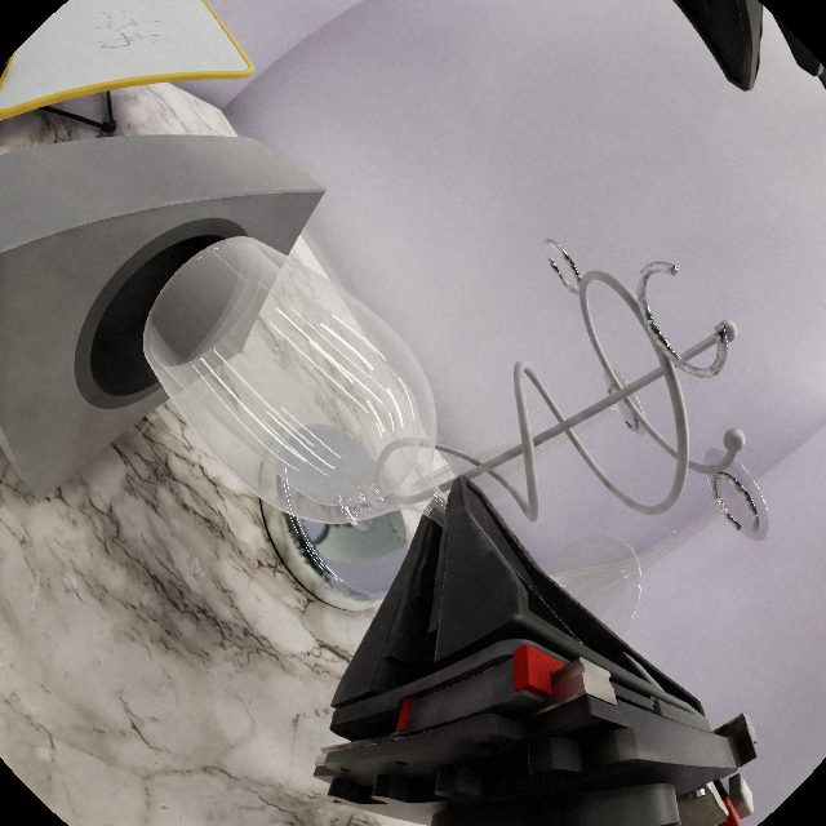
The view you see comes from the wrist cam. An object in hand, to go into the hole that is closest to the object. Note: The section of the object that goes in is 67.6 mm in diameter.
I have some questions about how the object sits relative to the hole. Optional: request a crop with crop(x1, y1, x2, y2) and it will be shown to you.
crop(0, 110, 490, 600)
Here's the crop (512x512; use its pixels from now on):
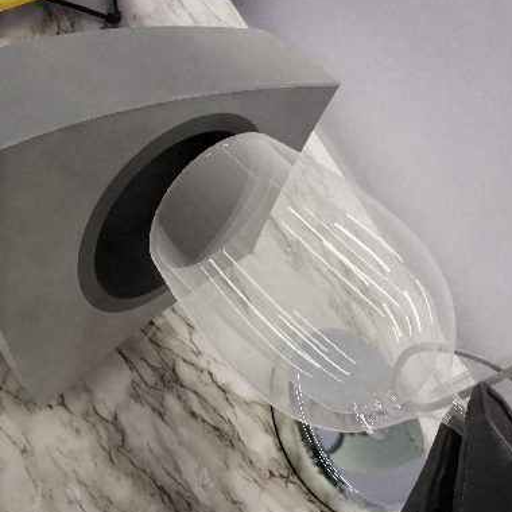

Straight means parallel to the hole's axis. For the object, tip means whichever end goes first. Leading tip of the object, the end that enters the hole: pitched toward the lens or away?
Away

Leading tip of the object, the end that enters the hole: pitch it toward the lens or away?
Toward the lens

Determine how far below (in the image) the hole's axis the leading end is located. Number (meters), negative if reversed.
-0.0132

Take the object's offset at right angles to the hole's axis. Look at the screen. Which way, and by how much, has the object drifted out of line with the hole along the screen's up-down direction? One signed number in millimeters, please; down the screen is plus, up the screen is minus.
-13.2 mm
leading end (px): [217, 205]
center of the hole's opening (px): [177, 219]
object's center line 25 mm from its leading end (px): [264, 249]
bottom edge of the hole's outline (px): [116, 298]
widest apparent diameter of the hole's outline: 205 px
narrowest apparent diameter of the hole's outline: 101 px
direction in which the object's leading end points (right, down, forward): [-0.76, -0.65, -0.07]
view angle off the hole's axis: 60°
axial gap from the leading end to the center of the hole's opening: 0.0070 m
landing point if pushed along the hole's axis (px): [205, 193]
